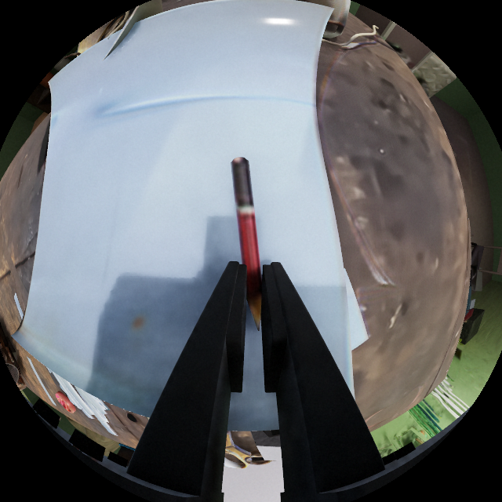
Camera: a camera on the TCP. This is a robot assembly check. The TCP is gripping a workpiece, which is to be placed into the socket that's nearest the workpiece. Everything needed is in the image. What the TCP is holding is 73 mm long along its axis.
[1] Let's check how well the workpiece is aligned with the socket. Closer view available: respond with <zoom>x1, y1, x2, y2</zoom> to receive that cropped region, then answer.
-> <zoom>150, 230, 410, 490</zoom>
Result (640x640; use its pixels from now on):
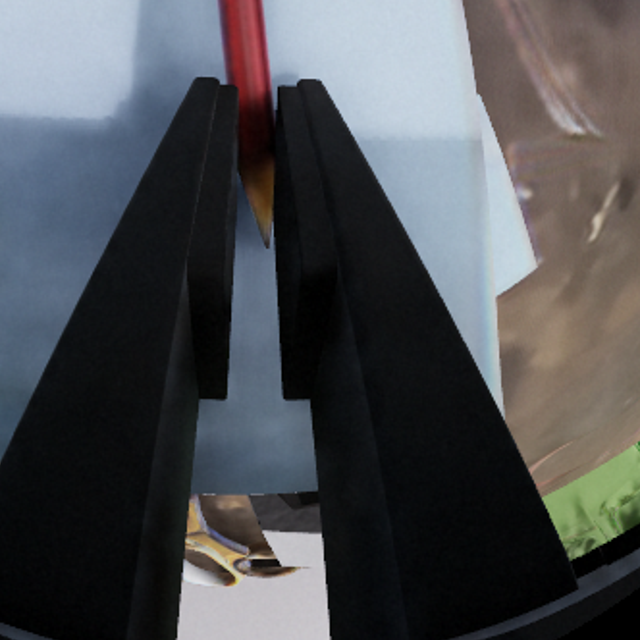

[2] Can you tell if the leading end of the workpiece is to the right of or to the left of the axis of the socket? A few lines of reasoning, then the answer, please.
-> Leading end at (267, 247), socket at (305, 489)
Gap along the axis ≈ 78.2 mm
Pushed straight in, it lands at (326, 478)
Its miss has a component of 23.6 px right
Scale that way ≈ 3.86 px/mm
Offset = 23.6 / 3.86 = 6.1 mm
Final answer: right

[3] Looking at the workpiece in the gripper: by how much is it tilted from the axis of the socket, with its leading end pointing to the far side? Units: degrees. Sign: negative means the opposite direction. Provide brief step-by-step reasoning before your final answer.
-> If it were straight, the workpiece would be seen about 62° from end-on
It's seen about 60° from end-on
Its back end leans 62 - 60 = 2° to the near side, so its leading end points to the far side
Final answer: +2

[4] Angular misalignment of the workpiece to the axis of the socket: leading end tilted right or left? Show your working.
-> Leading end at (267, 247)
30 mm back along its center line: (249, 84)
If it were straight, that would be at (229, 86)
The difference has a component of 19.1 px right
At about 6.17 px/mm, that's 19.1 / 6.17 = 3.1 mm
Its back end leans asin(3.1 / 30) = 6° that way, so its leading end points left
Final answer: left

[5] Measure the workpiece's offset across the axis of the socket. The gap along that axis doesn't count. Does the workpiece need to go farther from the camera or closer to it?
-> Closer to the camera, by 2.1 mm.
